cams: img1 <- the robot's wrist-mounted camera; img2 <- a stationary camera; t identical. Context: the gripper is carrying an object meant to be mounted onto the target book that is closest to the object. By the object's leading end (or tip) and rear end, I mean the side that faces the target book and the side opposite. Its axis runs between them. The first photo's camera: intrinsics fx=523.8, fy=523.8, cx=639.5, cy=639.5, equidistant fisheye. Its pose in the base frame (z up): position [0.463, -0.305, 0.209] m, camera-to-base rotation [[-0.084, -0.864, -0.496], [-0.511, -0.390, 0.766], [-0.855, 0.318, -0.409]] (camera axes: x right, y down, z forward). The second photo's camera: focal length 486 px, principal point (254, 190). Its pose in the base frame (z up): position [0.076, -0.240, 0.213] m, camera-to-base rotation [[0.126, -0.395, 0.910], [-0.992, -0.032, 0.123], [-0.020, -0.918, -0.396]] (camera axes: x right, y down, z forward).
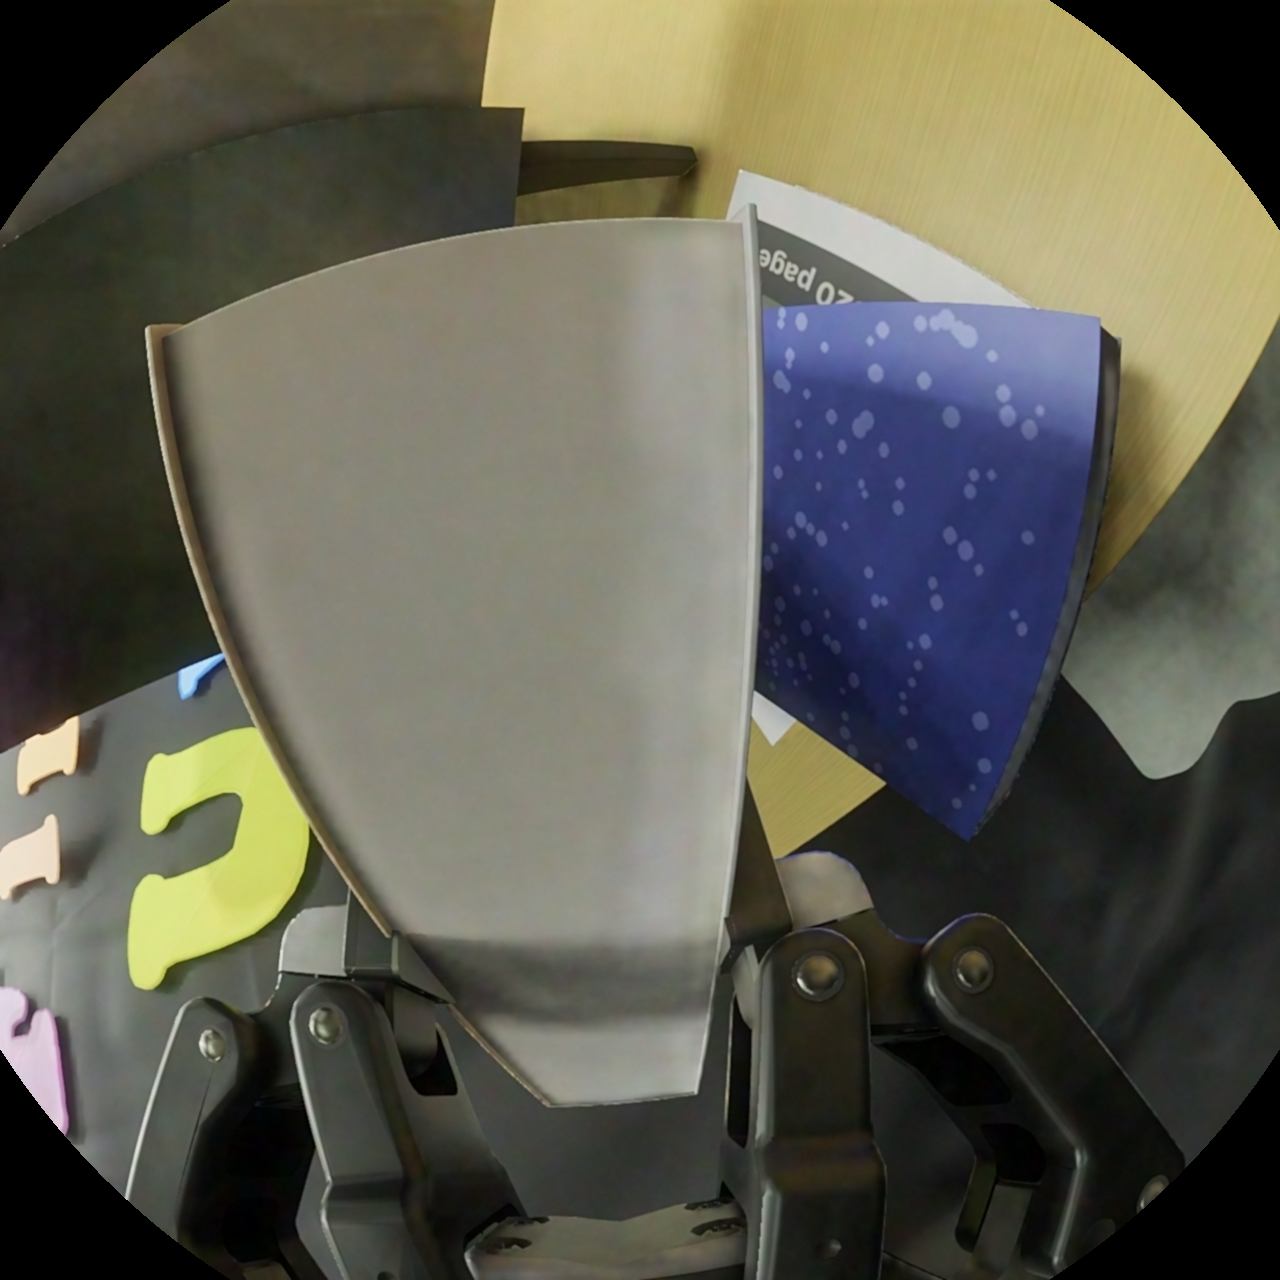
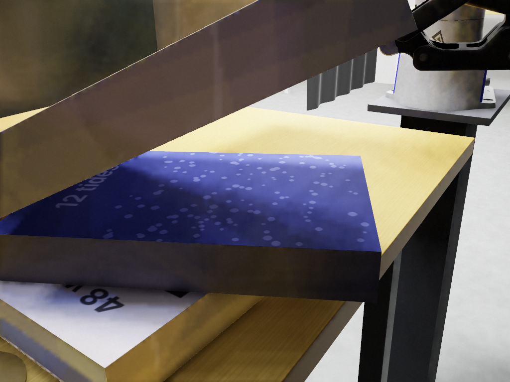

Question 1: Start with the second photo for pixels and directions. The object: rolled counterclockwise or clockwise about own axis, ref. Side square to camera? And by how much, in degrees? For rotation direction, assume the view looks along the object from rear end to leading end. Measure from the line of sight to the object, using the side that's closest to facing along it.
Clockwise, 17 deg
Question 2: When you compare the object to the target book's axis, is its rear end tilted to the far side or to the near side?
Far side
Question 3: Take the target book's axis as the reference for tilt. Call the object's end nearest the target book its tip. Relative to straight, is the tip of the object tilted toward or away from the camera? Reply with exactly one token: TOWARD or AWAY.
TOWARD
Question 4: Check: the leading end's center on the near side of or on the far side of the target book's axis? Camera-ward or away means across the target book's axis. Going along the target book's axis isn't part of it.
Near side
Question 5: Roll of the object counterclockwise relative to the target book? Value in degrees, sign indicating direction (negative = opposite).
1
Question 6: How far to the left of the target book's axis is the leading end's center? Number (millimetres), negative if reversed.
-2
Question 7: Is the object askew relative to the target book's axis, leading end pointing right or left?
Right
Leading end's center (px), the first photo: (630, 601)
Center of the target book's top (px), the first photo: (756, 520)
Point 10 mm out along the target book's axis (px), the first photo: (737, 525)
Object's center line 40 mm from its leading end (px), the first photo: (514, 613)
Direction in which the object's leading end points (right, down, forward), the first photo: [0.99, -0.10, 0.07]
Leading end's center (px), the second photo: (201, 110)
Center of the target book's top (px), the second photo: (203, 188)
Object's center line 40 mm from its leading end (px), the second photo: (173, 53)
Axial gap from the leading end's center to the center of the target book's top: 63 mm
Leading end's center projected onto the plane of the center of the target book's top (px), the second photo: (206, 195)
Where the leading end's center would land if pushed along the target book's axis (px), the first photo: (766, 557)
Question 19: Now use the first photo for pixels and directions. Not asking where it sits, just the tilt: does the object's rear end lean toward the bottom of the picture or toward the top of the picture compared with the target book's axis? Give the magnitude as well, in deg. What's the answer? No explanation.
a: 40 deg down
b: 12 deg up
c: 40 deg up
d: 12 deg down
b
